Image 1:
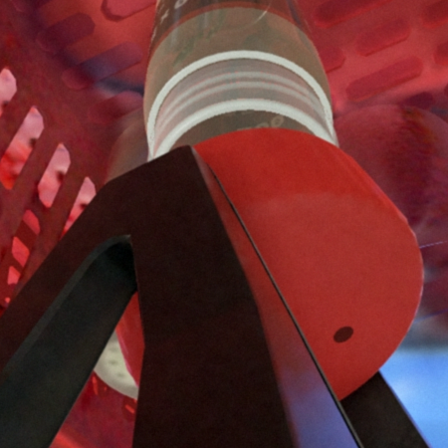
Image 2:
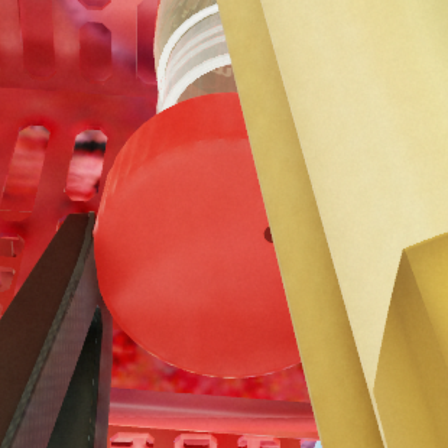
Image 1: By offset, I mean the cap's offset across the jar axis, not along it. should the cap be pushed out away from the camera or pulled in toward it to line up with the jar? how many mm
pushed out away from the camera, 3.3 mm
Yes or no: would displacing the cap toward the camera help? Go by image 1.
No
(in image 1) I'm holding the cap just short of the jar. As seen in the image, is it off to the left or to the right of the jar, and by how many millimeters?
To the left, 1.1 mm
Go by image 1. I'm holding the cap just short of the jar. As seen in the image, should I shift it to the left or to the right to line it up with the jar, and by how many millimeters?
To the right, 1.1 mm
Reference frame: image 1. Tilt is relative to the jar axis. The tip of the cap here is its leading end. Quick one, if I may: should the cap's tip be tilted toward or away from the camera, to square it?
Toward
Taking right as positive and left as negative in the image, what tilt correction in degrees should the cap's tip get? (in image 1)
14°
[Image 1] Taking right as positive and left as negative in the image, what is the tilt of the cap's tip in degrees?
-14°
